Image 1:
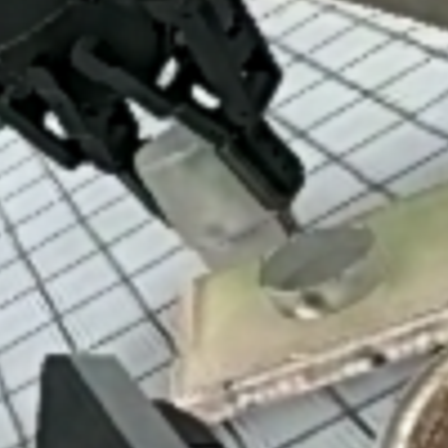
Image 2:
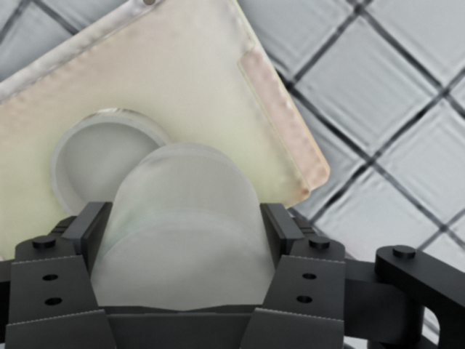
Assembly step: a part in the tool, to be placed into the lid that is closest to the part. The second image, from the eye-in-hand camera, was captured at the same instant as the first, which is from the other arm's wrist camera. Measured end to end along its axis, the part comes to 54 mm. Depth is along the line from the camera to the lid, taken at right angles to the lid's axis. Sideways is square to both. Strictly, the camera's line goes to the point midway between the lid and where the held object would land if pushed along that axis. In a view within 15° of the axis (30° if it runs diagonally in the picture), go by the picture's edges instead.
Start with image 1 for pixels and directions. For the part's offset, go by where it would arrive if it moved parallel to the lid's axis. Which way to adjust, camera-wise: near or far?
Near.
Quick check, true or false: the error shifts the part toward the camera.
False
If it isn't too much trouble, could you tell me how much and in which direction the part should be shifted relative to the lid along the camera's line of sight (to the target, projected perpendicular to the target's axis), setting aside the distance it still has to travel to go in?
21.2 mm toward the camera
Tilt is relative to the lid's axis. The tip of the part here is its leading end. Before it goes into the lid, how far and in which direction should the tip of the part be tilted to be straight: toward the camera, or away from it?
6° away from the camera
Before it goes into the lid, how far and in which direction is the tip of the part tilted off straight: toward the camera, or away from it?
6° toward the camera
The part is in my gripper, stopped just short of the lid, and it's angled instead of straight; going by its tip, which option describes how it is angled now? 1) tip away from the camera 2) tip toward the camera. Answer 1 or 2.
2
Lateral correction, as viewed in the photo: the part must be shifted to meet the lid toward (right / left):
Right
